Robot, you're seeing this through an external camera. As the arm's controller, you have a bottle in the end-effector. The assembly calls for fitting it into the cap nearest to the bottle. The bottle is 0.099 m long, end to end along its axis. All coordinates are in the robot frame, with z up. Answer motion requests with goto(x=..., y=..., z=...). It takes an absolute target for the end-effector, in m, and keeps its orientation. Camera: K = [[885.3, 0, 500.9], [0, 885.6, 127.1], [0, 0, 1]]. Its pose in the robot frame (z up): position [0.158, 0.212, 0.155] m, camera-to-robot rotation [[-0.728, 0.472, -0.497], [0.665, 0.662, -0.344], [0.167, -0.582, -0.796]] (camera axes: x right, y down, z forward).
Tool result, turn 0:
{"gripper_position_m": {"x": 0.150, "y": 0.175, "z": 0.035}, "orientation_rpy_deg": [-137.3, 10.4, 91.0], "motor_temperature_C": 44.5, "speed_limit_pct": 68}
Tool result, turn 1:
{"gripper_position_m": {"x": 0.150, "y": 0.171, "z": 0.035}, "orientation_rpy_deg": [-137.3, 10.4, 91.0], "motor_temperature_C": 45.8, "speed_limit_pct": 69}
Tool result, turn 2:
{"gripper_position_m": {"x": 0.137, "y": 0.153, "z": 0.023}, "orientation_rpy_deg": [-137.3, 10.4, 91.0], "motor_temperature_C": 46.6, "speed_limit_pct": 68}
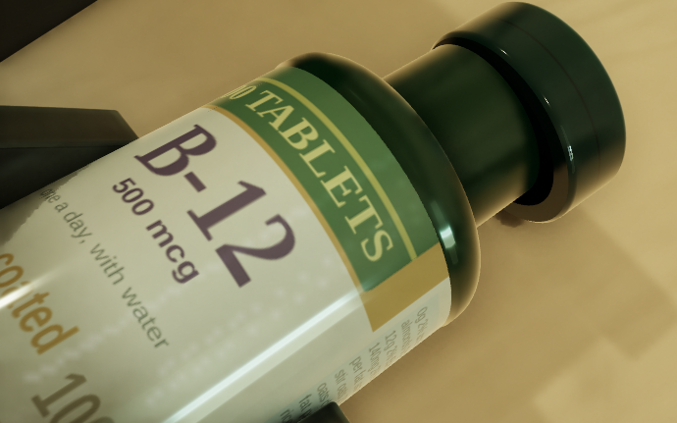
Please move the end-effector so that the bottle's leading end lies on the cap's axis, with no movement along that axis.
goto(x=0.137, y=0.156, z=0.022)

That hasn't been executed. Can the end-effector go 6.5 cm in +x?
goto(x=0.202, y=0.153, z=0.023)
